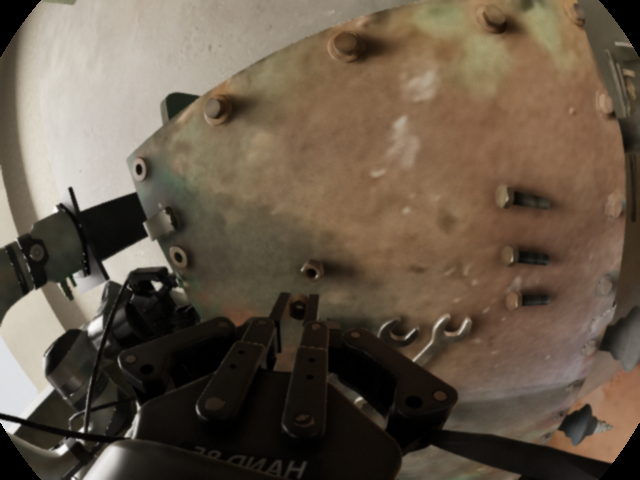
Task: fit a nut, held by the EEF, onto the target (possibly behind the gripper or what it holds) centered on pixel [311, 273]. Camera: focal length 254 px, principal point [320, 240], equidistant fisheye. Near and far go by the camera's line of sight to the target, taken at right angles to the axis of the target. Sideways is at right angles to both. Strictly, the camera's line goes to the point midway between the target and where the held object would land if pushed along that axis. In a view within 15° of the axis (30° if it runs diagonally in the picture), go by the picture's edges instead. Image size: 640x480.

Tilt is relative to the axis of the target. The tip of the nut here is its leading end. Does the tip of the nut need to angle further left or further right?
Further right

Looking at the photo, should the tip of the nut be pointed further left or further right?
It should be pointed further right.

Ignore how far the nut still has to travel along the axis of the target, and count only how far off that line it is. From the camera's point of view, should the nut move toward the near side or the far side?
Toward the near side.

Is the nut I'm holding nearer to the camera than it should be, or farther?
It's farther than it should be.

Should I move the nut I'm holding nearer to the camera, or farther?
I should move it nearer.
